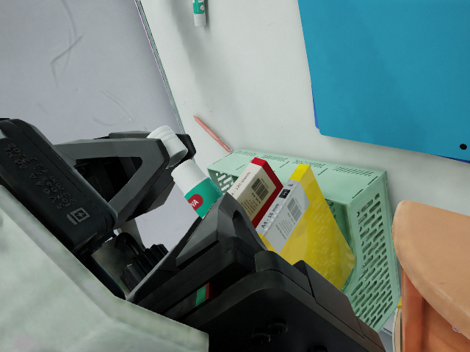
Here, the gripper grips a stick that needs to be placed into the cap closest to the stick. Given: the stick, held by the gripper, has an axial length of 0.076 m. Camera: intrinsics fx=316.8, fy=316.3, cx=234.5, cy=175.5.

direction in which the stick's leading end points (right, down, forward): [-0.62, -0.78, 0.07]
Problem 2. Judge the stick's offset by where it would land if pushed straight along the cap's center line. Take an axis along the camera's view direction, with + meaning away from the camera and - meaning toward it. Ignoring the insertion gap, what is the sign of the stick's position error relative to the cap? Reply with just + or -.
-
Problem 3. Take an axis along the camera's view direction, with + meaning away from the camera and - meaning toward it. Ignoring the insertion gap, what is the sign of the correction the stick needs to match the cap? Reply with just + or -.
+
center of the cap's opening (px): (175, 159)
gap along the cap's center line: 7.3 mm
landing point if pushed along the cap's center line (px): (173, 157)
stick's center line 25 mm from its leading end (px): (205, 198)
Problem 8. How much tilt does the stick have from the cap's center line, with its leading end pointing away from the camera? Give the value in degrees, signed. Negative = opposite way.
-4
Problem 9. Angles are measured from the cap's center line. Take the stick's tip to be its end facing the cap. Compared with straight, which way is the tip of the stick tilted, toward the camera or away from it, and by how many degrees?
Toward the camera, 4°
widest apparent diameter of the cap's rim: 28 px
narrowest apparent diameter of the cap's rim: 8 px
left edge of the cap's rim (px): (164, 167)
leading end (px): (180, 166)
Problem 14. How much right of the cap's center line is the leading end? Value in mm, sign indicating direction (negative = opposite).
-0.2
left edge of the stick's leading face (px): (170, 174)
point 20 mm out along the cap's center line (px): (194, 183)
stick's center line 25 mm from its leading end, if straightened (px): (205, 198)
